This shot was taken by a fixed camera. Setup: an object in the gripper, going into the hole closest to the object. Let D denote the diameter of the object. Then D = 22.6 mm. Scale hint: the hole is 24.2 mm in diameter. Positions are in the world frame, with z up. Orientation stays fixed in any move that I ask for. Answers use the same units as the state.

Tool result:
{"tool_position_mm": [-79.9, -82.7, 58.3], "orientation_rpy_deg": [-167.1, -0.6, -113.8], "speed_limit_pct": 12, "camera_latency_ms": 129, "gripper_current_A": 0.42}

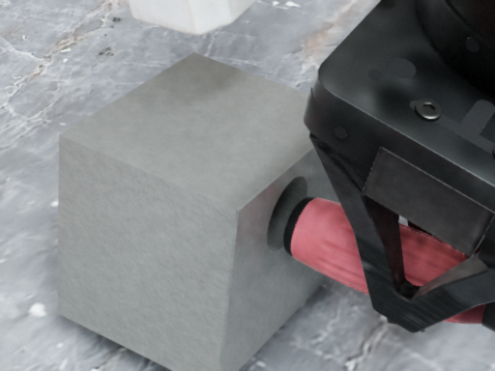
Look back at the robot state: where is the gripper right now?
[-79.9, -82.7, 58.3]
